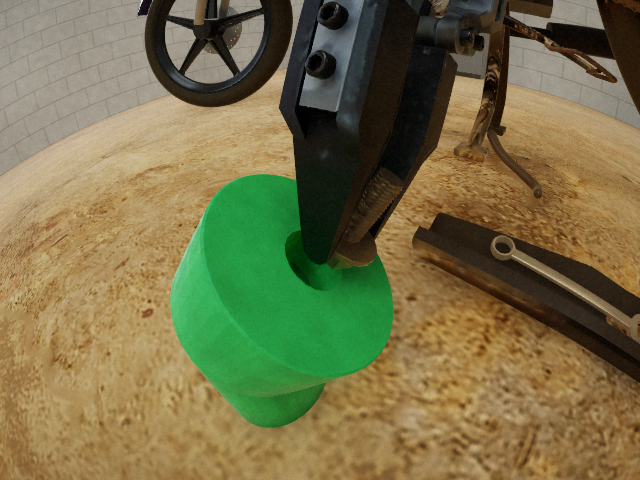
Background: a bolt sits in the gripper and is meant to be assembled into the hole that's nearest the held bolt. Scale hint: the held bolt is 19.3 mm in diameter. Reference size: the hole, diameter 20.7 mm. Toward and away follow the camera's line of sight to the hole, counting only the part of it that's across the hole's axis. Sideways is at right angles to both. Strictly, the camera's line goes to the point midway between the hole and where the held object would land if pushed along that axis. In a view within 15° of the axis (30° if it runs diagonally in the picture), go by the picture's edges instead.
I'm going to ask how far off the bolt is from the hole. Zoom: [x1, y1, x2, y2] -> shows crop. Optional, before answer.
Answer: [250, 170, 450, 370]
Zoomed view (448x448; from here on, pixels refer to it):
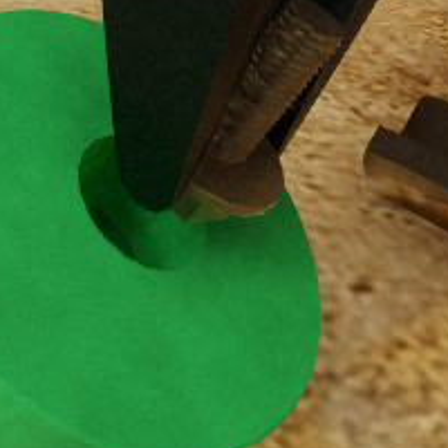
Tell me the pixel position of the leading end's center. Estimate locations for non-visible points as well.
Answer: [184, 185]
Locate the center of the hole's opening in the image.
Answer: [146, 200]
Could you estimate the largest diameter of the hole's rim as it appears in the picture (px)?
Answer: 158
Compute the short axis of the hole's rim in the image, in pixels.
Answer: 102
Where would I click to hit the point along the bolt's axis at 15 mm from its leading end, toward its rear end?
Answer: [252, 101]
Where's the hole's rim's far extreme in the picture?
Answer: [181, 170]
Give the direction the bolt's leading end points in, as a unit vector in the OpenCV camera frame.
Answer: [-0.48, 0.65, 0.59]
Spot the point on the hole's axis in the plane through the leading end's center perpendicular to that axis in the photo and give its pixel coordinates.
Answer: [176, 173]
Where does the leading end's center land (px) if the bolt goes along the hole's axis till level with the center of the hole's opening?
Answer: [153, 211]
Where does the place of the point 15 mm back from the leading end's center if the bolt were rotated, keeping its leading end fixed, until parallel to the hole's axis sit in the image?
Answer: [267, 115]
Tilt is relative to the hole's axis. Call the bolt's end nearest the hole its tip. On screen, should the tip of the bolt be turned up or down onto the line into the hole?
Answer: up
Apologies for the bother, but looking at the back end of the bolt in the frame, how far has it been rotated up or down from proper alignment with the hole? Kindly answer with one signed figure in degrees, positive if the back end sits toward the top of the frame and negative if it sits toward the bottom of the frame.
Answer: +9°
